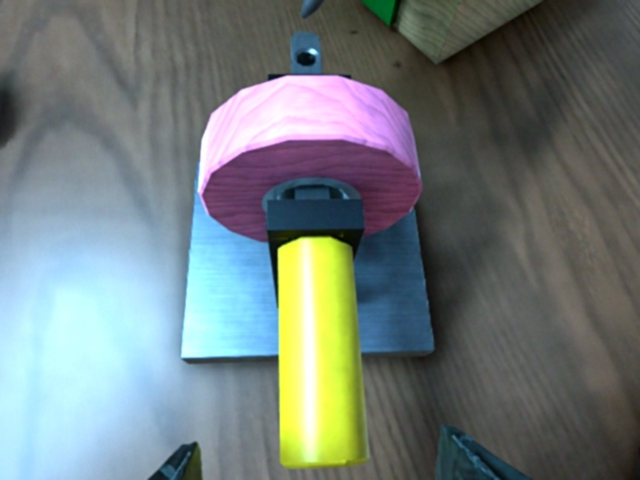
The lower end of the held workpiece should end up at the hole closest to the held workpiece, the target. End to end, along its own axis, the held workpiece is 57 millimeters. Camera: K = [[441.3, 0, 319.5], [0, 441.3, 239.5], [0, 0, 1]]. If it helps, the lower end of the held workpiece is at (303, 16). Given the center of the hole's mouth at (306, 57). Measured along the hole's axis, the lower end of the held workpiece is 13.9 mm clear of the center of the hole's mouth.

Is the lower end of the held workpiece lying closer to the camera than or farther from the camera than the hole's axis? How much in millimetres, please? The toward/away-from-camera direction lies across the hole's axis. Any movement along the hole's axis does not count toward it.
Farther, 4 mm
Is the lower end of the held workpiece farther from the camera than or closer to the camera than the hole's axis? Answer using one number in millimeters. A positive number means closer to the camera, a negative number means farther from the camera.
-4
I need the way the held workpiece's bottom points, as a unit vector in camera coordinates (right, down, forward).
[-0.52, 0.33, 0.79]
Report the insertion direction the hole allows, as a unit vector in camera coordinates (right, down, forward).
[-0.05, 0.41, 0.91]
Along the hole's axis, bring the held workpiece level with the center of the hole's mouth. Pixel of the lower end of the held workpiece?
(302, 48)
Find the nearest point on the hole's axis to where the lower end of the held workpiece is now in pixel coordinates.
(307, 24)
